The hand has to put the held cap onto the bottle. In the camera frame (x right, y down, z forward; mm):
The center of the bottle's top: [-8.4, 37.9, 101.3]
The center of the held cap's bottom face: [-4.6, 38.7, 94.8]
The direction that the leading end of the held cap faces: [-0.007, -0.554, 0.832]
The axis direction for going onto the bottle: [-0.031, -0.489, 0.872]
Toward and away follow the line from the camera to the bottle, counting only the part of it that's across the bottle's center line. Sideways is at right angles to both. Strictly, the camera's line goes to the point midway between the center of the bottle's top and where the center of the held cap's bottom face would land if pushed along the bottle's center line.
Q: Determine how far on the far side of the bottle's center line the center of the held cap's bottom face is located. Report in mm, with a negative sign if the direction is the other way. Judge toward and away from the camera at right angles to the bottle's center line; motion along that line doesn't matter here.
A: -2.7

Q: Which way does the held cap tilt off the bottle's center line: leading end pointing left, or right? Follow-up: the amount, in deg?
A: 1.1 deg right

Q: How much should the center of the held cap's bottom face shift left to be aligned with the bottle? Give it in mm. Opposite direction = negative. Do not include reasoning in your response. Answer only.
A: 3.5

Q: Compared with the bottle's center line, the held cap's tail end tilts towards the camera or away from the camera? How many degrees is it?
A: 4.5 deg away
